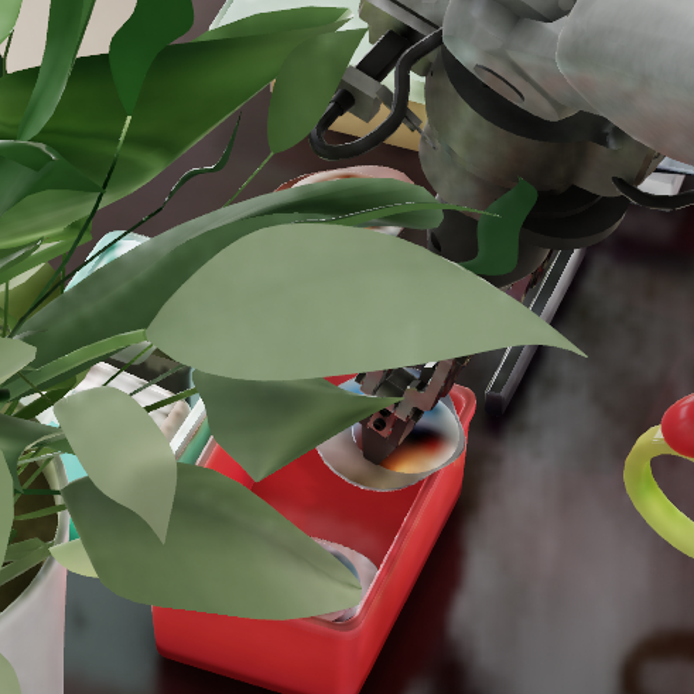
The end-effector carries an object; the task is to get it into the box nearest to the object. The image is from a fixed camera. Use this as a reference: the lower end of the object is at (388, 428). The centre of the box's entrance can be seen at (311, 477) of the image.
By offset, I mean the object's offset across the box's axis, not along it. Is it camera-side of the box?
No.
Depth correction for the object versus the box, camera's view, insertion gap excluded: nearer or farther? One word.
nearer
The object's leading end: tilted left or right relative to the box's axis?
Left
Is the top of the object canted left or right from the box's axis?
Right
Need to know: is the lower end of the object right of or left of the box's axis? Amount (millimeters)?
31.6 mm right
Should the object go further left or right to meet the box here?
left
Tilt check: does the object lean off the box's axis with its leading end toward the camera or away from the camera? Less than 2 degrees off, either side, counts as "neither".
Away
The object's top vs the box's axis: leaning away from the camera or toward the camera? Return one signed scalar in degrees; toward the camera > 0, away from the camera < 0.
+5
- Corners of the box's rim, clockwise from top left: (275, 337), (470, 392), (349, 625), (146, 564)
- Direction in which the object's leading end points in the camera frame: [-0.09, 0.63, 0.77]
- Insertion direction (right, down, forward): [0.01, 0.70, 0.72]
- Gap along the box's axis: 6.9 mm
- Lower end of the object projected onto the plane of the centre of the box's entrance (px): (388, 439)
